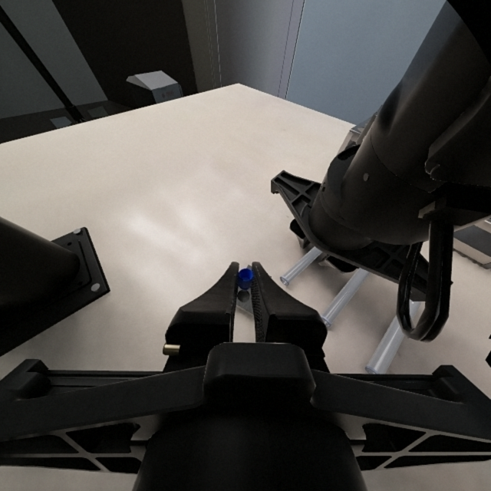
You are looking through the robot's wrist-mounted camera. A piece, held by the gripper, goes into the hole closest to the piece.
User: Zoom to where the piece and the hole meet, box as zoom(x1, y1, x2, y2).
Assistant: zoom(200, 240, 300, 340)
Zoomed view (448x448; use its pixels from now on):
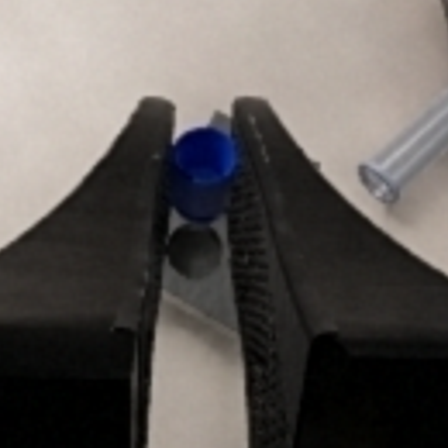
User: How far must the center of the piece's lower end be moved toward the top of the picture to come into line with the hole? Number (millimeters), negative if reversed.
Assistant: +1.6
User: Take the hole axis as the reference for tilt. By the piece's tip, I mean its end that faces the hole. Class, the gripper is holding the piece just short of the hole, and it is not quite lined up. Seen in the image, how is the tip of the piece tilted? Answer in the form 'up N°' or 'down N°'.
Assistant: down 14°
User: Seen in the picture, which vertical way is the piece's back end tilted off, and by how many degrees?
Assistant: Up, 14°
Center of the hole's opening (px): [194, 249]
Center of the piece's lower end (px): [200, 202]
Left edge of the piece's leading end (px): [172, 201]
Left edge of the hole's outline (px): [166, 249]
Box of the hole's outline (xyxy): [166, 221, 222, 279]
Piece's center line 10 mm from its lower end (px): [203, 173]
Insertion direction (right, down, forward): [-0.03, 0.51, 0.86]
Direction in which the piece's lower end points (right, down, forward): [-0.05, 0.71, 0.71]
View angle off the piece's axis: 30°
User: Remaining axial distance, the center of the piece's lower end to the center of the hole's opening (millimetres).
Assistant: Can't tell exactly when looking along the axis: roughly 46 to 65 mm. A side view would settle it.
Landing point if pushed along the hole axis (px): [195, 256]
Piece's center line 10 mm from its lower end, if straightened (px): [201, 186]
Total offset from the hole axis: 1.6 mm
